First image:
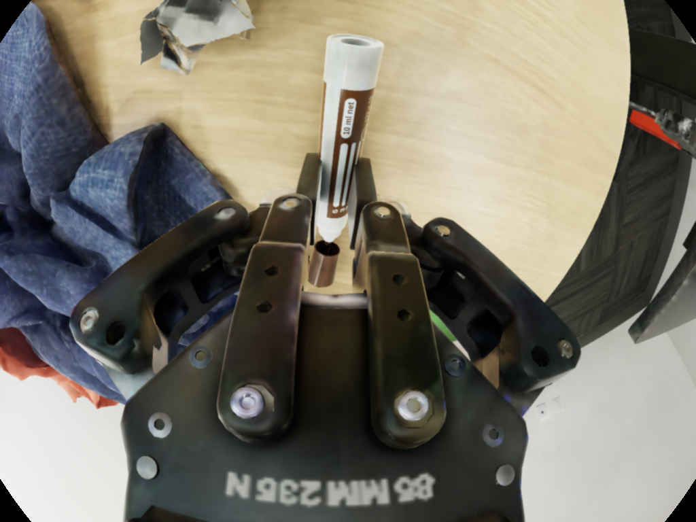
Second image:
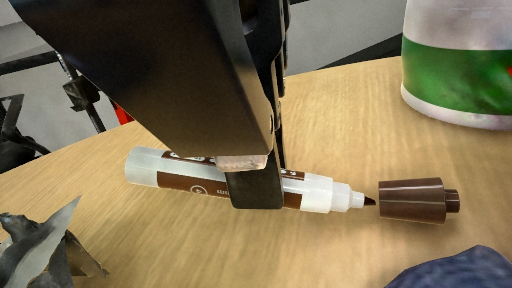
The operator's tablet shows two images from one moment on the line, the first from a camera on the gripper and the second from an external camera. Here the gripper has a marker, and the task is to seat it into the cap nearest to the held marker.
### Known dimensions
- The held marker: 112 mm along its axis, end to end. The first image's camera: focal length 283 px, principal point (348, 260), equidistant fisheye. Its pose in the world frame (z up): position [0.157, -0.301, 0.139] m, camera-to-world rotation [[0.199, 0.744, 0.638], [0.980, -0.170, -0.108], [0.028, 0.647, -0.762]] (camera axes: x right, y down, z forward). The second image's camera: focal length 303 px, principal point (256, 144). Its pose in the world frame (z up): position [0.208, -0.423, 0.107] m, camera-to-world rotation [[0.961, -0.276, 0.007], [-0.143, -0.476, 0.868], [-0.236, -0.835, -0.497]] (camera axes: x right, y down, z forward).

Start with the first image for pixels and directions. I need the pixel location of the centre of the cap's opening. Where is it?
(327, 247)
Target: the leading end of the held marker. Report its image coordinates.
(328, 243)
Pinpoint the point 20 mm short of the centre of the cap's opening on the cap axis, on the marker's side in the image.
(335, 219)
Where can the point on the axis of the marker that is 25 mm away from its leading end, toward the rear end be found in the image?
(332, 215)
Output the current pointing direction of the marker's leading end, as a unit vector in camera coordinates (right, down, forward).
[-0.12, 0.53, 0.84]
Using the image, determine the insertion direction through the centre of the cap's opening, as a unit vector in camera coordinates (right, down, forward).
[-0.25, 0.75, 0.62]
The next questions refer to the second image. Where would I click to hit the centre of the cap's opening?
(379, 199)
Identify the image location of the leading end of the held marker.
(377, 203)
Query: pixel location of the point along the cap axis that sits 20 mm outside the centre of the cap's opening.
(331, 198)
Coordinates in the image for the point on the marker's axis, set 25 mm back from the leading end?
(319, 194)
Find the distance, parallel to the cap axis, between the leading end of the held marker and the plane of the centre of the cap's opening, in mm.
0.9 mm
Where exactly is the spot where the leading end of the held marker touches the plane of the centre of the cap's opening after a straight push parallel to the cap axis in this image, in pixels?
(379, 203)
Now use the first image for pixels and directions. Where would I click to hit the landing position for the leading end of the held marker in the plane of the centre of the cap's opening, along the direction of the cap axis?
(328, 245)
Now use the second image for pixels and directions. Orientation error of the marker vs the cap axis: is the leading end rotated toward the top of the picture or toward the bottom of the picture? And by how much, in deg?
8° down
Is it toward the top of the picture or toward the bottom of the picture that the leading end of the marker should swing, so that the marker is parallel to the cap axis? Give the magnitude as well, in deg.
8° up
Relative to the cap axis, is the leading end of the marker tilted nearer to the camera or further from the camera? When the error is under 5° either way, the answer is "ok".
further
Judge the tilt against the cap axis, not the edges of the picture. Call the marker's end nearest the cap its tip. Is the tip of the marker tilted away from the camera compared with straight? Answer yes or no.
yes
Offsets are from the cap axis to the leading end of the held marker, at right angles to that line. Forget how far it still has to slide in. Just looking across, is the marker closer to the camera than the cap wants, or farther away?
farther away
